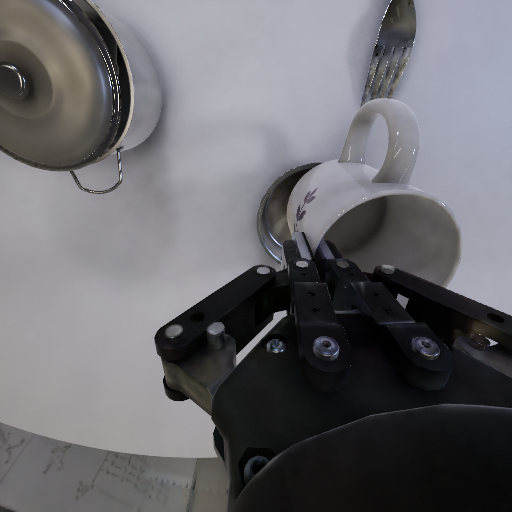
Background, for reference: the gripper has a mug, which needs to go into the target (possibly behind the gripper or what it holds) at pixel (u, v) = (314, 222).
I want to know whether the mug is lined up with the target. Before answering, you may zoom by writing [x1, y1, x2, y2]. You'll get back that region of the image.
[180, 40, 440, 300]
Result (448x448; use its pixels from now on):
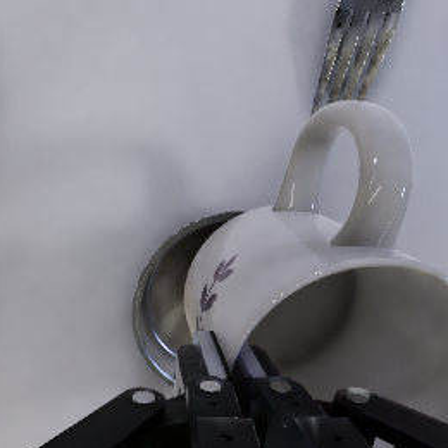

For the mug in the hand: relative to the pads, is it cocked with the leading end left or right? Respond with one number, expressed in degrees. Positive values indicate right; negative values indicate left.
0

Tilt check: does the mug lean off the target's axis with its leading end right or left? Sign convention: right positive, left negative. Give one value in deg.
0

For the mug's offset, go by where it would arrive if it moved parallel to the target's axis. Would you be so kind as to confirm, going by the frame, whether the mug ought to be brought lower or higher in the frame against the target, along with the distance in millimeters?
Lower, 10.8 mm

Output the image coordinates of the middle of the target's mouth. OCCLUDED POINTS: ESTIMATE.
(231, 314)

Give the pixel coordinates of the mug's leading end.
(268, 293)

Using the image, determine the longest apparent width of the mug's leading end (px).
178 px

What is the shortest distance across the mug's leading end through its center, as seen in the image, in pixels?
155 px

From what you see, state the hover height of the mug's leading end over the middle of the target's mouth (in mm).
0.5 mm

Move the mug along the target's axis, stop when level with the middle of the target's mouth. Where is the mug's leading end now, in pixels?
(268, 293)
